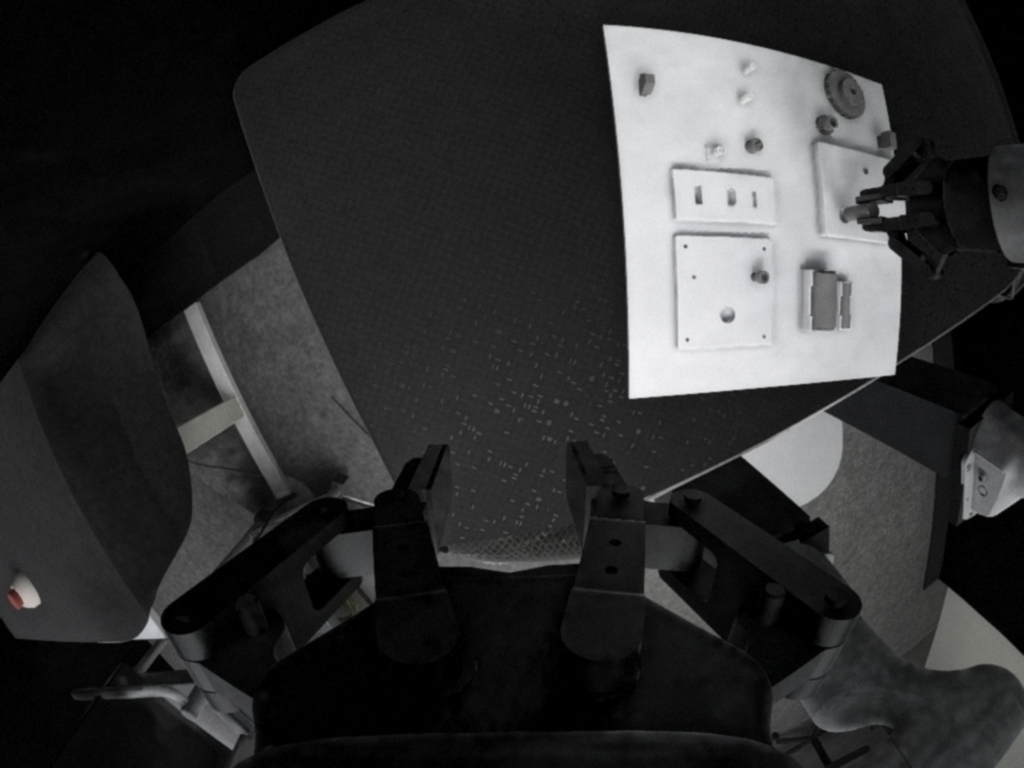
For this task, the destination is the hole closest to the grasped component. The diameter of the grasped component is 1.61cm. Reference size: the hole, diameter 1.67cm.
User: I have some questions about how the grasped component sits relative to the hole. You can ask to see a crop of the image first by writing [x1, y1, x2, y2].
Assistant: [820, 160, 920, 260]
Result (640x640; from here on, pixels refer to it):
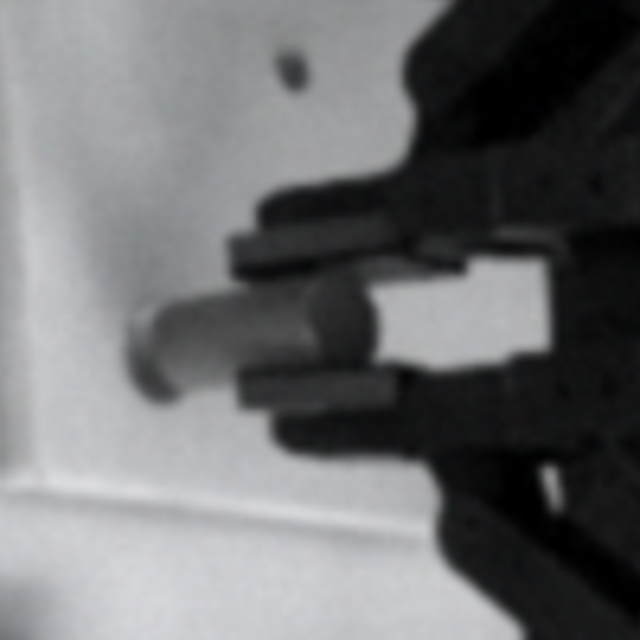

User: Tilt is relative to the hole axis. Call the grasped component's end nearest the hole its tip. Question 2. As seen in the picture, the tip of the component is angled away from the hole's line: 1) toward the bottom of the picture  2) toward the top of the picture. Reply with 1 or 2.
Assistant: 1

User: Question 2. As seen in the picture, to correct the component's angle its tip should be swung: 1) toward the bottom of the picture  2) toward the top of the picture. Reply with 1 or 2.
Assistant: 2

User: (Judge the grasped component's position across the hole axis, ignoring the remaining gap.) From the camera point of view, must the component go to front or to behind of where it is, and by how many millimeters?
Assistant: To behind, 6.0 mm

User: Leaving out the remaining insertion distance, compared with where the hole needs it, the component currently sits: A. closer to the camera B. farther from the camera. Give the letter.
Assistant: A

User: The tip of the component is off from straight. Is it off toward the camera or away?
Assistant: away

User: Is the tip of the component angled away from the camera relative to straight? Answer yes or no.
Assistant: yes

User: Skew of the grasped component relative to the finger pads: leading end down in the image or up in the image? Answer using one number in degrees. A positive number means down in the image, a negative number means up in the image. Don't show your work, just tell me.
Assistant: 0.0
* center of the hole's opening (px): x=158, y=356
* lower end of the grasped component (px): x=186, y=347
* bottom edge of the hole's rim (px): x=166, y=405
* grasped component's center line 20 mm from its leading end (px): x=247, y=336
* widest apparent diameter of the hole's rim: 97 px
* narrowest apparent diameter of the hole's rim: 63 px
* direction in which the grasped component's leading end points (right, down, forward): [0.17, -0.25, 0.95]
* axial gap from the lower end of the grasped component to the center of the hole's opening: 14.0 mm
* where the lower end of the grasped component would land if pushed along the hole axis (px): x=134, y=352
